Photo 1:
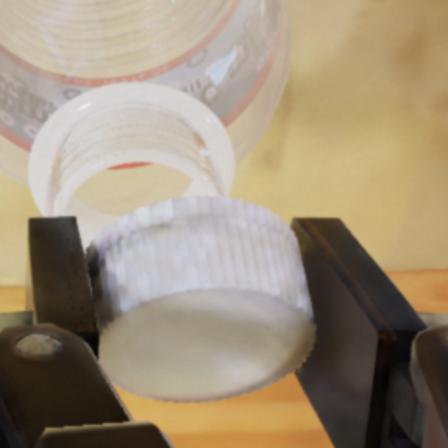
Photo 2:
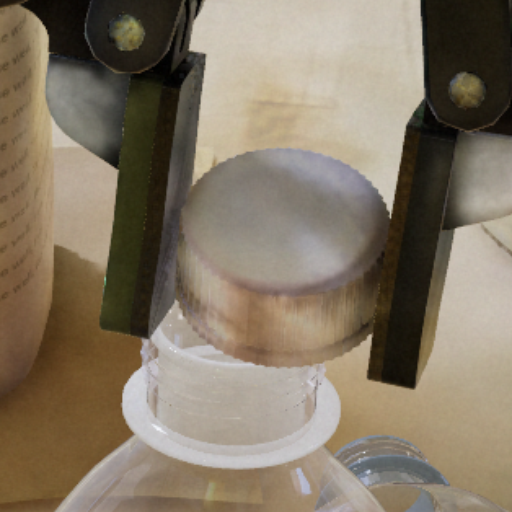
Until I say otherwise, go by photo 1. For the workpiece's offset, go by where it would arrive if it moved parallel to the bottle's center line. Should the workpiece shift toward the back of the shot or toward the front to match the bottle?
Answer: Toward the front

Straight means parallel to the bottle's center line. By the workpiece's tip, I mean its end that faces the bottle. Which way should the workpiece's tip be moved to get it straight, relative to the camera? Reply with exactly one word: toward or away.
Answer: away

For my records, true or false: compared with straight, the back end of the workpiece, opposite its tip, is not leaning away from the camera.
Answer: False

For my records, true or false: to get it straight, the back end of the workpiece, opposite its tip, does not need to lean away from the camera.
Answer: True

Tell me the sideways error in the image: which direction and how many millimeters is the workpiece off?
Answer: Right, 6 mm
